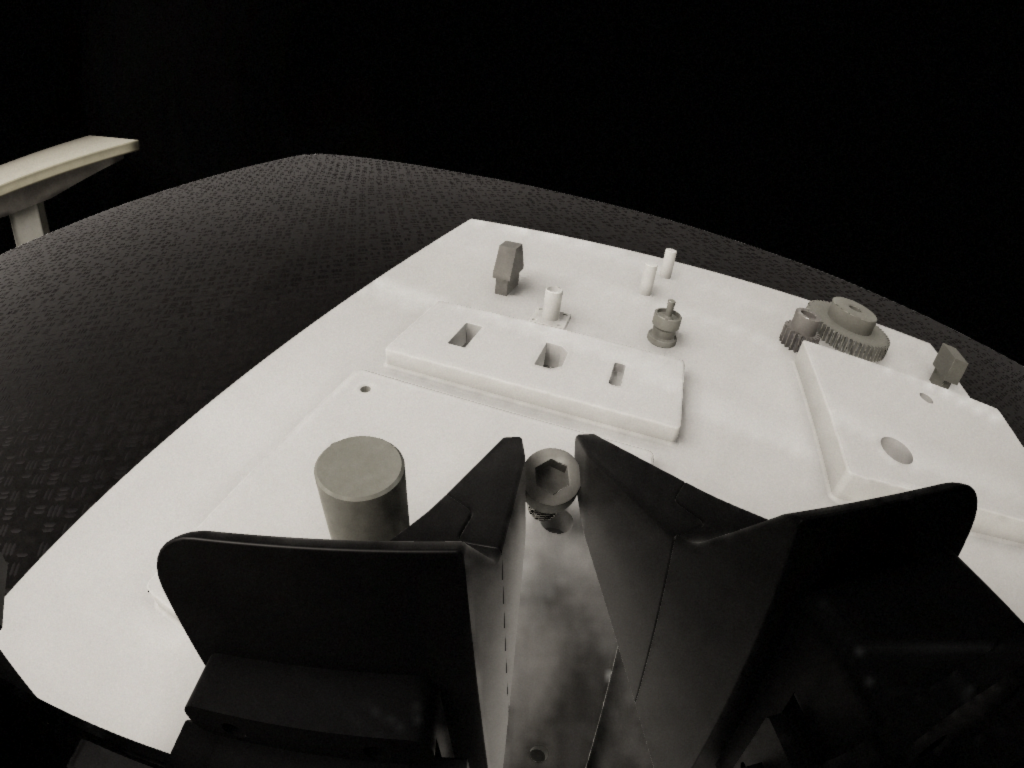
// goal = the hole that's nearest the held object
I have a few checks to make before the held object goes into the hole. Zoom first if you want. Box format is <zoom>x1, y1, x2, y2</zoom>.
<zoom>460, 380, 630, 550</zoom>
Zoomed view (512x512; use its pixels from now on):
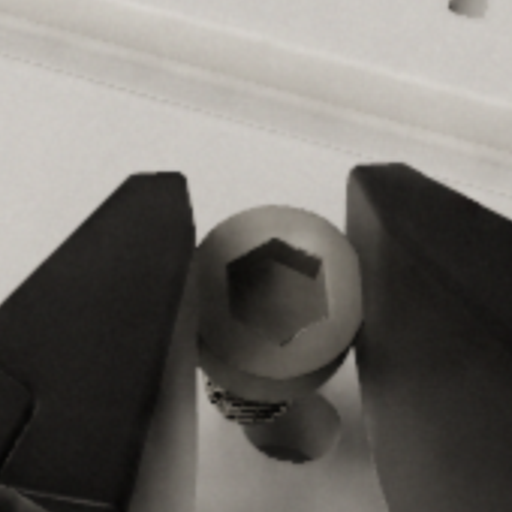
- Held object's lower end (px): (249, 379)
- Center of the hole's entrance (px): (291, 421)
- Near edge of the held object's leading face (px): (238, 424)
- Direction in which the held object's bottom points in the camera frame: [-0.01, 0.45, 0.89]
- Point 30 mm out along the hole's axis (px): (351, 171)
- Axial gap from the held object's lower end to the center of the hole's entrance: 4.9 mm
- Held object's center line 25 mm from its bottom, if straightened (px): (293, 164)
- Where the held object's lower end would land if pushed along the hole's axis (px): (242, 414)
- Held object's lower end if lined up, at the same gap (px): (300, 386)

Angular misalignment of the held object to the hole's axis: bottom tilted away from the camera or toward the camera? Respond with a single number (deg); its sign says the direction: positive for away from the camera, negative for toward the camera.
+28

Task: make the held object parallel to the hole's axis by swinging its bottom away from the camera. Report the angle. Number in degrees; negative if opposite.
-28
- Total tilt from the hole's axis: 28 deg
